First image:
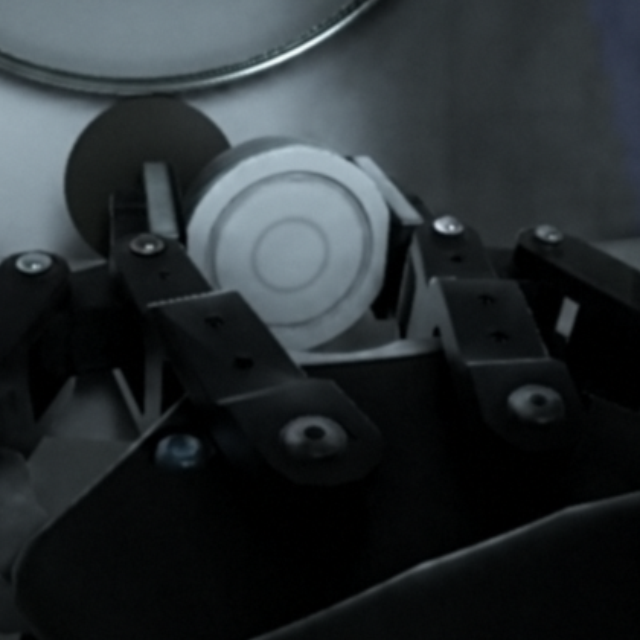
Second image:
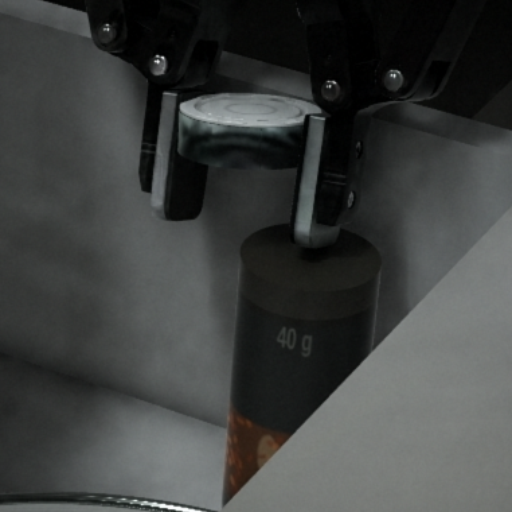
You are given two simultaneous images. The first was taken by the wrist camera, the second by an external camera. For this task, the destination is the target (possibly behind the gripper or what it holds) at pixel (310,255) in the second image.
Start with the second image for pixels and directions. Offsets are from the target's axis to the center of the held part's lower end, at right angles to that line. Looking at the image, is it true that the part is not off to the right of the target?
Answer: Yes
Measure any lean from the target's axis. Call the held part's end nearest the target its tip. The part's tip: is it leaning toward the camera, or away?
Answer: toward
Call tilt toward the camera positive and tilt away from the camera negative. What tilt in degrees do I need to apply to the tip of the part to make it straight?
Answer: -12.7°
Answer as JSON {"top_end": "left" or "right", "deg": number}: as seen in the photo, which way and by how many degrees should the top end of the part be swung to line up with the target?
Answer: {"top_end": "right", "deg": 2.1}
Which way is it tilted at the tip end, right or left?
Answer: right
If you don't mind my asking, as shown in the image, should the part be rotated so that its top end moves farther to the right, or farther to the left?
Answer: Its top end should move 2.1° farther to the right.
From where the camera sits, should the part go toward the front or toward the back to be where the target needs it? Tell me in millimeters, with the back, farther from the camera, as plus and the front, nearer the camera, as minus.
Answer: -18.2 mm
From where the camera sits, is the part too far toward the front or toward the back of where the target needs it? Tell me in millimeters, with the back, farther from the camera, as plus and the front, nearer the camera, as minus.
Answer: +18.2 mm
